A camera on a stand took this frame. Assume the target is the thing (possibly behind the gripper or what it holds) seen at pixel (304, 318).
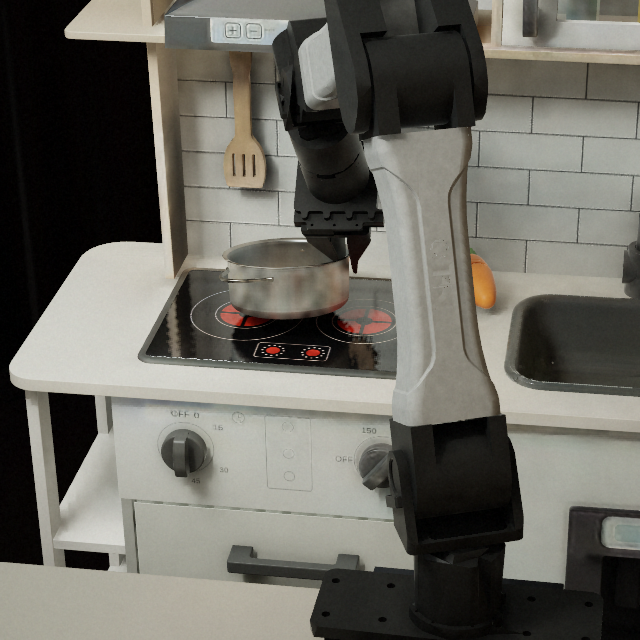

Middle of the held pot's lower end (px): [289, 306]
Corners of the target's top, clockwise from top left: [189, 269], [454, 284], [433, 374], [143, 355]
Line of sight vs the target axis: 62.7°
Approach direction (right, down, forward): [0.02, 0.89, 0.46]
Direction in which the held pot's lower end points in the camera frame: [0.03, 0.96, 0.27]
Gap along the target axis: 13.5 mm
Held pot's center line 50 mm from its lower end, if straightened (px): [288, 258]
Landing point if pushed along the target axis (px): [290, 319]
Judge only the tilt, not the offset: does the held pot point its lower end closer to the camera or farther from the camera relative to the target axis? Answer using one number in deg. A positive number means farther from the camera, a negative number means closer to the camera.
-12.0
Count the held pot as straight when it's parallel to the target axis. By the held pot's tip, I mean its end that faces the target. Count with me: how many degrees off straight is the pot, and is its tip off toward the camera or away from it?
12.0 degrees, toward the camera.
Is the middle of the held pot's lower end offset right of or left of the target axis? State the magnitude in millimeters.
Left, 13.6 mm
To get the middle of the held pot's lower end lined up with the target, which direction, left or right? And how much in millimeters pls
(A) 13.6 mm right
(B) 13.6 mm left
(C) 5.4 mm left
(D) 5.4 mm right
A
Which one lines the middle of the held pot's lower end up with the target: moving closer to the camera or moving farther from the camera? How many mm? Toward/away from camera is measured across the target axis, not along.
Farther, 0.6 mm
